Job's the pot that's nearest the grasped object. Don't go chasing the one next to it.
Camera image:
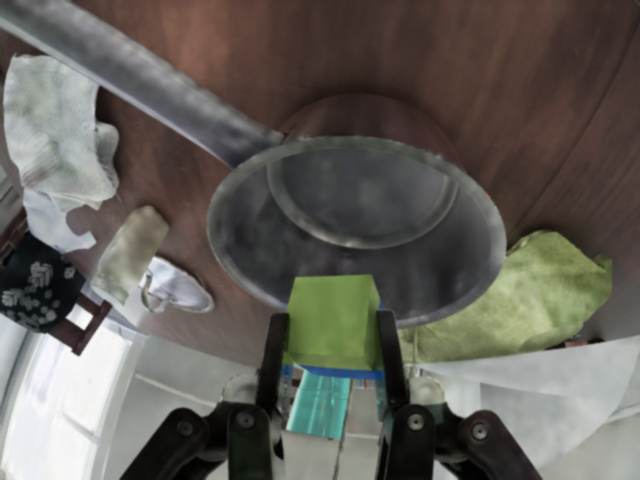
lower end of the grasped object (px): x=345, y=299
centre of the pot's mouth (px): x=351, y=274
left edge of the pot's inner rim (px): x=219, y=255
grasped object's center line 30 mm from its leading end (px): x=334, y=364
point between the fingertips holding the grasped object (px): x=332, y=323
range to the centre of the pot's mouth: 14.3 cm
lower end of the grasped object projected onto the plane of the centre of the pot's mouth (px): x=349, y=264
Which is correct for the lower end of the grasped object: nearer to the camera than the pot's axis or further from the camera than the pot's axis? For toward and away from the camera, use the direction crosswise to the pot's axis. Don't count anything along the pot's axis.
nearer
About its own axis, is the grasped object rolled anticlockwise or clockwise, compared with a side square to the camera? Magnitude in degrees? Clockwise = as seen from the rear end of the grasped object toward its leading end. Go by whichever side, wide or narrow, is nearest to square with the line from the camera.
anticlockwise, 19°
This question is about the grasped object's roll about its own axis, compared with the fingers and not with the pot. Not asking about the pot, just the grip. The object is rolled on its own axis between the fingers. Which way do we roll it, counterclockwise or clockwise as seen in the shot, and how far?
Clockwise, 16°
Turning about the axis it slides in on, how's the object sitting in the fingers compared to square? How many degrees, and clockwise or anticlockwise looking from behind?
16 degrees anticlockwise
